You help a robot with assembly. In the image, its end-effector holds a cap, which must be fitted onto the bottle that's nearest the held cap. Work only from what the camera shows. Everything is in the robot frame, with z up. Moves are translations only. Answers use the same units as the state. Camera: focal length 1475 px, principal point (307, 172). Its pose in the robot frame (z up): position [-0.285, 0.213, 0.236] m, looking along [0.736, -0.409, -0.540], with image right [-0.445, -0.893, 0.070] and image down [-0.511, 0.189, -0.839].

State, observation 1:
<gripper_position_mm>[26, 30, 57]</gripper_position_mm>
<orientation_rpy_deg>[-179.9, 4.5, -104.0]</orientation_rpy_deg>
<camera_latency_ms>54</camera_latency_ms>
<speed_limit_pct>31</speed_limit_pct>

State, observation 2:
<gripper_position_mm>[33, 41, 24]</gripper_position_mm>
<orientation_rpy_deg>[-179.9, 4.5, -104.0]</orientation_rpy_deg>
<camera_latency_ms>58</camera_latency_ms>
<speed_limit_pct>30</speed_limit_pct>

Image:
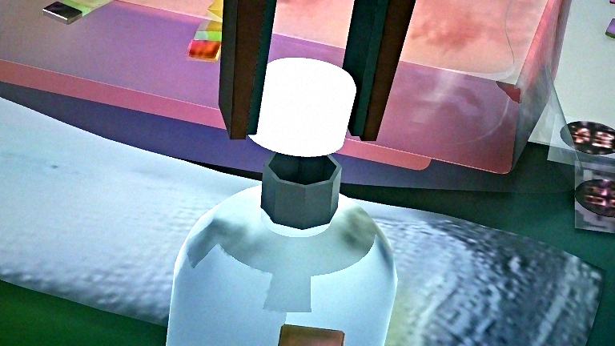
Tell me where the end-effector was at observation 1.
[26, 30, 57]
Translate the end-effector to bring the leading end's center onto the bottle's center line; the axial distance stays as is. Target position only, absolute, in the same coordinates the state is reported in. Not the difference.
[43, 32, 24]
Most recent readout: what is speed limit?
30%
